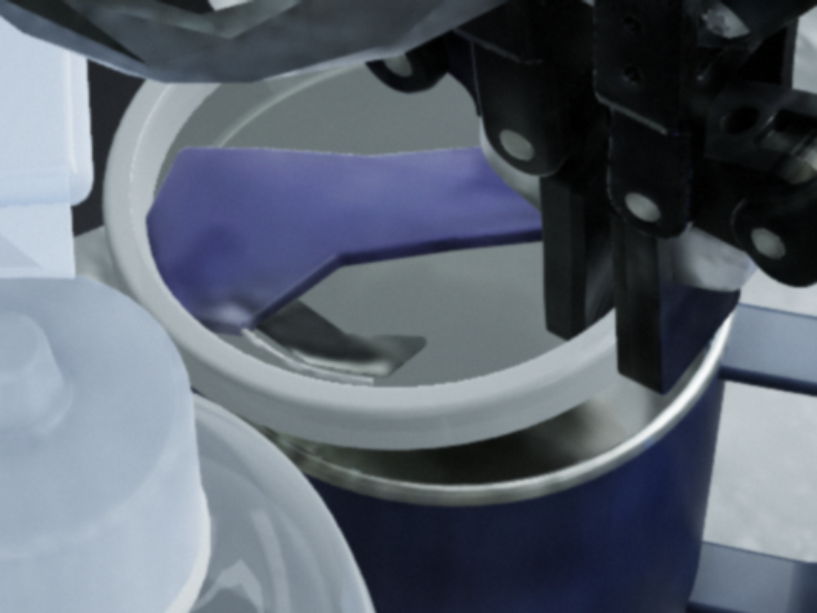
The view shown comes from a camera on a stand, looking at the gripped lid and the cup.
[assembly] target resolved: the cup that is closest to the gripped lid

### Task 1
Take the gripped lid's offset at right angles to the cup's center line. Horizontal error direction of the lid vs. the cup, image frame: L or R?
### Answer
L
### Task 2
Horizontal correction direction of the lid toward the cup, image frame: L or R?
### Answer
R
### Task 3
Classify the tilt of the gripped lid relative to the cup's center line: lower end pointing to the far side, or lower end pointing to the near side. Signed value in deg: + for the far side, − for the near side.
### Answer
0
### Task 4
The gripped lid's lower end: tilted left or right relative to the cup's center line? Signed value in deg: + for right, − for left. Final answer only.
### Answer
+5
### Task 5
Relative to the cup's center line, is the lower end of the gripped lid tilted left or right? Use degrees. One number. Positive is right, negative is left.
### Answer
+5
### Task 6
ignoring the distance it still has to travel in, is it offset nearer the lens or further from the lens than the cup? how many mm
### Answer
nearer the lens, 1 mm
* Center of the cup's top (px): x=451, y=259
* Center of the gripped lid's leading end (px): x=411, y=207
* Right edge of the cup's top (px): x=742, y=269
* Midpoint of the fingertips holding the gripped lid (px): x=643, y=315
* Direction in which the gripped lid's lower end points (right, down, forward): [0.07, 0.62, 0.78]
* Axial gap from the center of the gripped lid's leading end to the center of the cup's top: 12 mm
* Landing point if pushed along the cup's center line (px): x=409, y=261
